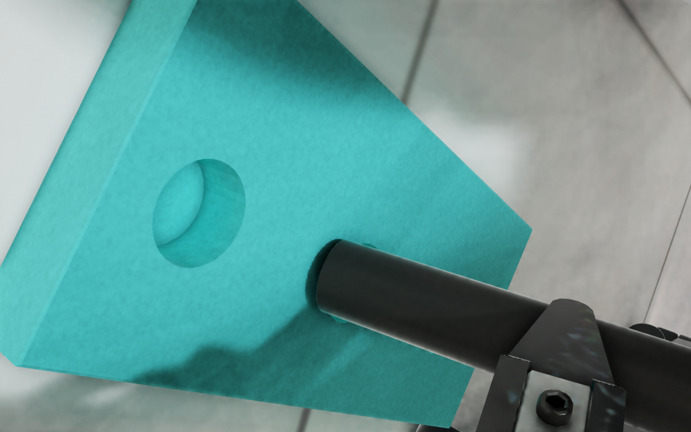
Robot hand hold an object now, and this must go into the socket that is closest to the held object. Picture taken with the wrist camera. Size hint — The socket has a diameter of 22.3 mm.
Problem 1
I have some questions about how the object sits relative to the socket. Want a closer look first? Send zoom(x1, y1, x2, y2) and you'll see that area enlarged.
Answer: zoom(200, 82, 550, 432)
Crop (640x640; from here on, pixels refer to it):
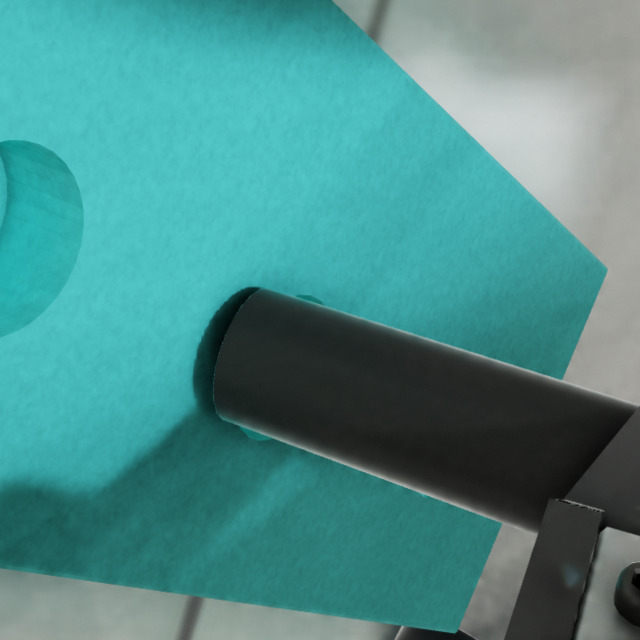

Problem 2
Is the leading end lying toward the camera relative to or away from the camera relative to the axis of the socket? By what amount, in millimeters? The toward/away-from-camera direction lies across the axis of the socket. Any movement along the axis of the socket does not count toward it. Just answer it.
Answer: toward, 13.6 mm

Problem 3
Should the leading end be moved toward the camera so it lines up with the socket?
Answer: no

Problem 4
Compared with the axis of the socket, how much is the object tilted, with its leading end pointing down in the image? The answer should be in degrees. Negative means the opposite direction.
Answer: 5

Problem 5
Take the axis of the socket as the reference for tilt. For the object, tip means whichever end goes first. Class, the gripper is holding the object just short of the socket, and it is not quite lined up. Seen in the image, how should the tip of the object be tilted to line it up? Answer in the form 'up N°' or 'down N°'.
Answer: up 5°

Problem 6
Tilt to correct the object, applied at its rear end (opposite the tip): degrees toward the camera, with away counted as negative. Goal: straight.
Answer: 14°

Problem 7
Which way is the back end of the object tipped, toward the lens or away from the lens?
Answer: Away from the lens

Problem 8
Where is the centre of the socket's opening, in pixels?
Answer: (285, 368)

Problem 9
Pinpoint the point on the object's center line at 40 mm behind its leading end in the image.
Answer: (532, 452)

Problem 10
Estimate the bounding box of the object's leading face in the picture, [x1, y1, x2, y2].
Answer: [212, 287, 279, 420]

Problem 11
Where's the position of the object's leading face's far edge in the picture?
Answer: (270, 366)

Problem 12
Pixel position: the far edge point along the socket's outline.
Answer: (323, 385)

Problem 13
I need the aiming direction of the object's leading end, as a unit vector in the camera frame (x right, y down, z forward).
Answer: [-0.88, -0.26, 0.40]

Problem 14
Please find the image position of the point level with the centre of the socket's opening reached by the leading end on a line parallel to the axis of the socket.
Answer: (232, 347)
